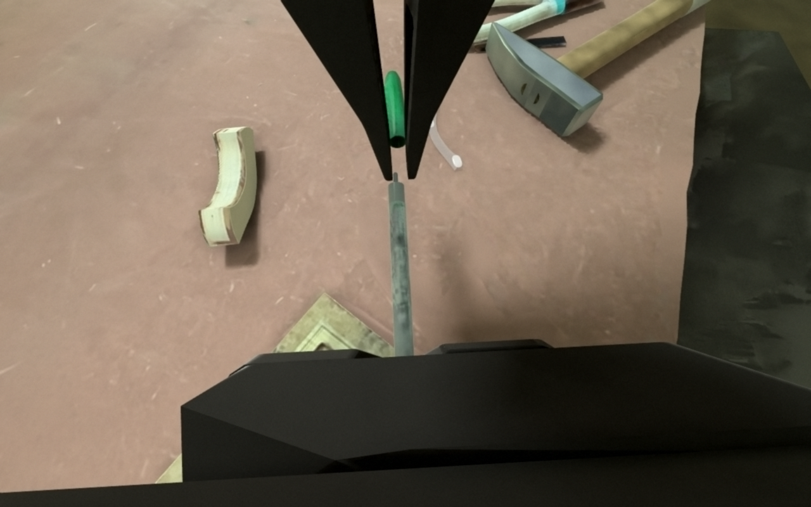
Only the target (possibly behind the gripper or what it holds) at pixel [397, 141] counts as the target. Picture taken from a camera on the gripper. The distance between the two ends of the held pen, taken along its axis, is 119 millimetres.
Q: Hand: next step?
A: Swing the held pen's tail end 3.8° toward the camera, pivoting on its leading end. Move the held pen 2.1 mm right and 0.8 mm away from the camera. Then guide it straight in.
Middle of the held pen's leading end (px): (395, 172)
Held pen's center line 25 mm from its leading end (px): (397, 222)
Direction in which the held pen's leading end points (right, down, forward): [-0.05, -0.95, 0.32]
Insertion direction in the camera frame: [-0.07, -0.92, 0.38]
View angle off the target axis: 47.4°
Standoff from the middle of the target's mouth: 18.3 mm
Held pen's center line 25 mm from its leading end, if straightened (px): (398, 220)
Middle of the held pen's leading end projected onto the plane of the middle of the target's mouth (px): (393, 141)
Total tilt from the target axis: 4.0°
